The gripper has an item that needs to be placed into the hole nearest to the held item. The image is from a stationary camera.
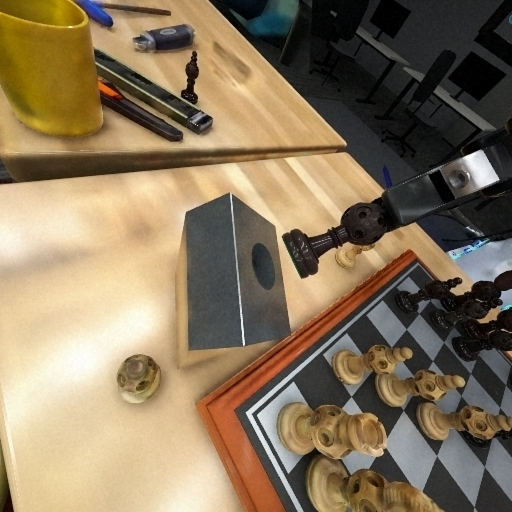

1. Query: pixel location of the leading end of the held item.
(291, 257)
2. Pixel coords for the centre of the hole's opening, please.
(264, 265)
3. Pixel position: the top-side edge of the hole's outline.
(258, 242)
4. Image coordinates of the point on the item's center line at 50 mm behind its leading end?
(370, 221)
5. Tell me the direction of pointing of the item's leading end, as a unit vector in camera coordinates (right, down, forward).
[-0.89, 0.42, 0.17]
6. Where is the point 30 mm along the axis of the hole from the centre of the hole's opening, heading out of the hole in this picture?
(309, 254)
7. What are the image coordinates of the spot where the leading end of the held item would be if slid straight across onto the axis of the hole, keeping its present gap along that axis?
(291, 259)
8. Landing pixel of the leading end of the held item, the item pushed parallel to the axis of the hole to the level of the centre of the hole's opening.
(264, 263)
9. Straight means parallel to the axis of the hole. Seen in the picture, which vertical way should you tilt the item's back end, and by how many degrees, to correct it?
Down, 10.3°
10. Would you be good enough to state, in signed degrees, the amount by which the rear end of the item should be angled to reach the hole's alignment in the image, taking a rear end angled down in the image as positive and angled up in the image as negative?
+10.3°
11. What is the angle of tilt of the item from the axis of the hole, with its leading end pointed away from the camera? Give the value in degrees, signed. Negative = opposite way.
-16.4
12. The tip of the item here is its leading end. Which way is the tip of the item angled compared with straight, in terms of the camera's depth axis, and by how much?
Toward the camera, 16.4°
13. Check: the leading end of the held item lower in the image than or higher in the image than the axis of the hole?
higher
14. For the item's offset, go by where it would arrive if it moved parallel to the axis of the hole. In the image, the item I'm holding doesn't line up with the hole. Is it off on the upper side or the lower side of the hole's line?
upper
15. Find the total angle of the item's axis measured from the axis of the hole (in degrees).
19.3°
